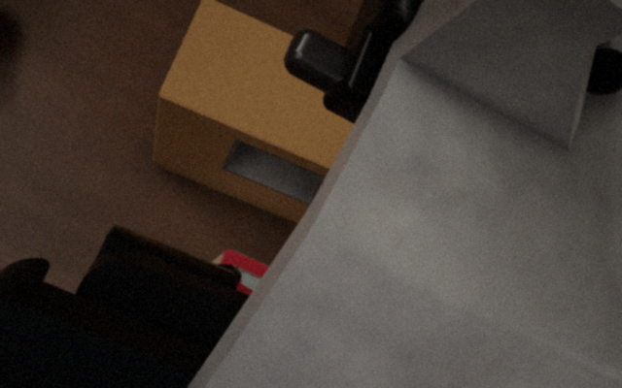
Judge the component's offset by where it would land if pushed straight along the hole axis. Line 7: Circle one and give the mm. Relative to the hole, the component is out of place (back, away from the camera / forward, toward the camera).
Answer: Forward, toward the camera, 19.2 mm
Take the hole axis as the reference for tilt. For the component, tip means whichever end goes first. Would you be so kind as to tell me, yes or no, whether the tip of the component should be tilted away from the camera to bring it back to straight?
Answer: No
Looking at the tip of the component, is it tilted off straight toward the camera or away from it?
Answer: Away
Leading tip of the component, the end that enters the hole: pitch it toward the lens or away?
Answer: Toward the lens
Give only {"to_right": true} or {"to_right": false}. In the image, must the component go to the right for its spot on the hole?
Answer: {"to_right": false}
